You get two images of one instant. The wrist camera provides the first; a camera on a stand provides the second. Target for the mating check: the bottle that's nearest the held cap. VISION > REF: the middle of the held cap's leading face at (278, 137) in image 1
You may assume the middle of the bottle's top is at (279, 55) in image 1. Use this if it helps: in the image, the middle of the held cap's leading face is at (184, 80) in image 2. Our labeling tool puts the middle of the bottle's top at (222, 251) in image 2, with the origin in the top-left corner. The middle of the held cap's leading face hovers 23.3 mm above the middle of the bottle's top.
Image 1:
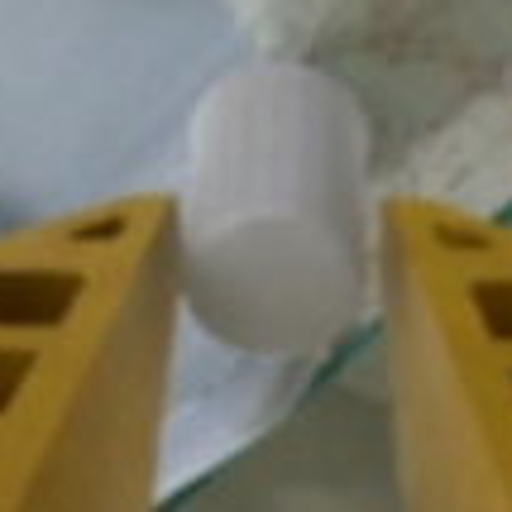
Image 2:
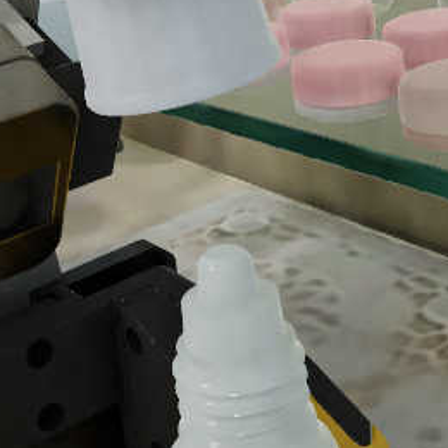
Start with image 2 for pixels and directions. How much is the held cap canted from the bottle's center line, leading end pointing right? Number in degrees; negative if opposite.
6.3

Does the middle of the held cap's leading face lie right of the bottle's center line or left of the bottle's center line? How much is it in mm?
left, 1.4 mm

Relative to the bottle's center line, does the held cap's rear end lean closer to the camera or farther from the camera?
farther

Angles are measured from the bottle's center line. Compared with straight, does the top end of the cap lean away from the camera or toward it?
away

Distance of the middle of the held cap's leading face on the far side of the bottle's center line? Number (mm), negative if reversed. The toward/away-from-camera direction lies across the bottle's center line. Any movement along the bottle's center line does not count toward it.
0.9
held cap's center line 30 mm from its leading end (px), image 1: (274, 291)
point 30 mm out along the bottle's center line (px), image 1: (275, 178)
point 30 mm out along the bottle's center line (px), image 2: (188, 27)
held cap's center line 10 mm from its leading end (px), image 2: (163, 2)
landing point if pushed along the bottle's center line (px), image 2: (211, 250)
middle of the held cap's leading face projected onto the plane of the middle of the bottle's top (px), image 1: (281, 47)
